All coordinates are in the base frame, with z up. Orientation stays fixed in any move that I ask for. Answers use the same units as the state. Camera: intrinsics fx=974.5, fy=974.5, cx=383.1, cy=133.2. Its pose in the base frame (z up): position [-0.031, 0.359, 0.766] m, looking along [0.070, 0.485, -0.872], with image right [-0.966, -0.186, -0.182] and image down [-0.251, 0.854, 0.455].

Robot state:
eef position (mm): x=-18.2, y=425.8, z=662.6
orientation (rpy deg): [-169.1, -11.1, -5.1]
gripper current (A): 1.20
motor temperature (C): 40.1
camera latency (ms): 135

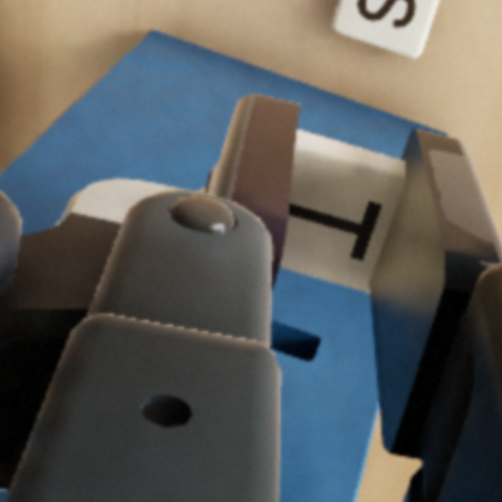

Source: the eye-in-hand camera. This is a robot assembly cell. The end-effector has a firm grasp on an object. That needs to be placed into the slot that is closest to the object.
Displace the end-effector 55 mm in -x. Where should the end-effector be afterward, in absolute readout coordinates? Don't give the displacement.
x=-73.2, y=425.8, z=662.6
